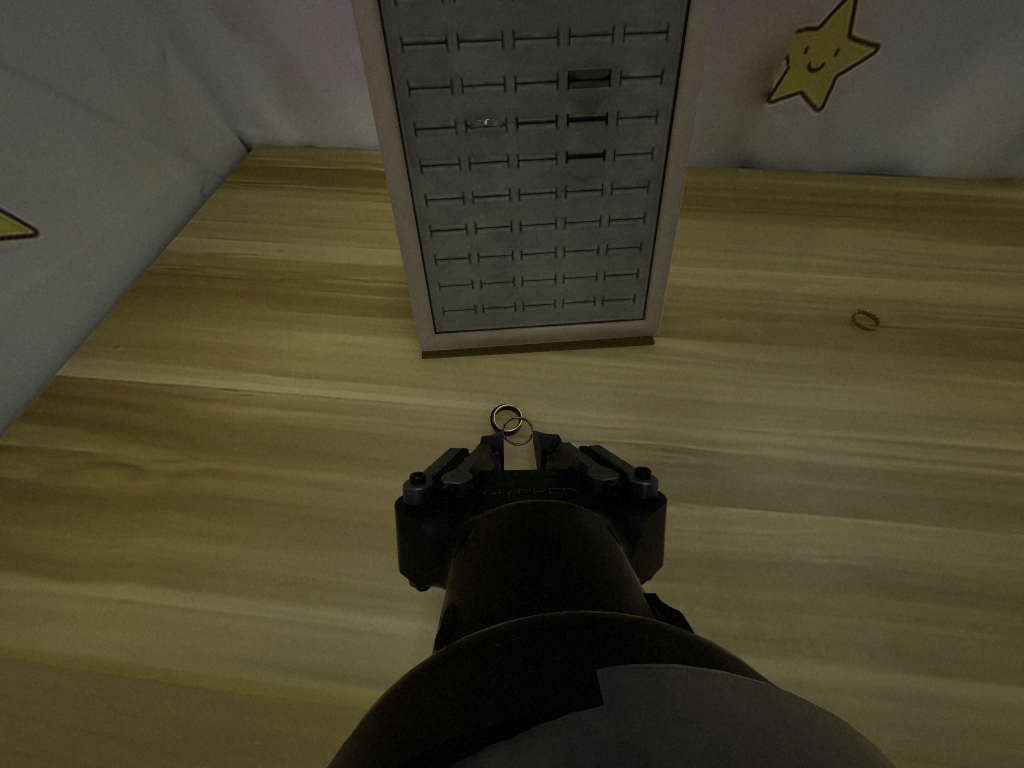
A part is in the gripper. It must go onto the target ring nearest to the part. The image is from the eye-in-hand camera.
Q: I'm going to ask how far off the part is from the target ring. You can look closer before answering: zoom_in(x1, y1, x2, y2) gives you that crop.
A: zoom_in(460, 400, 560, 500)
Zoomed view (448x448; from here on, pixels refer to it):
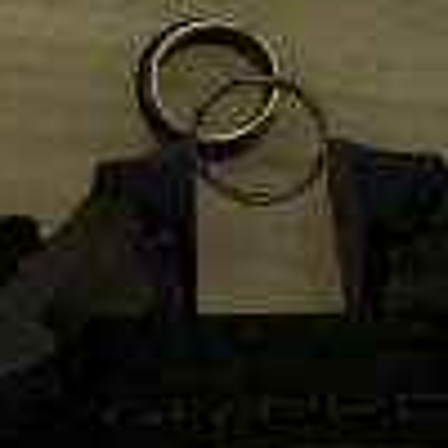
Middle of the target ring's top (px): (214, 76)
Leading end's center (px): (259, 142)
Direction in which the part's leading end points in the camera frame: [-0.01, 0.54, 0.84]
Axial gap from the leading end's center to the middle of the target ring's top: 7.3 mm
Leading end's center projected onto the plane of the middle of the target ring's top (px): (258, 159)
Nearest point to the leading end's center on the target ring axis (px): (214, 57)
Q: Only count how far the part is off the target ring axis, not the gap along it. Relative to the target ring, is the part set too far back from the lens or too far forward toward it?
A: Too far forward toward the lens, 14.0 mm.
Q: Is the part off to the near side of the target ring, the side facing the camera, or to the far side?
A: near
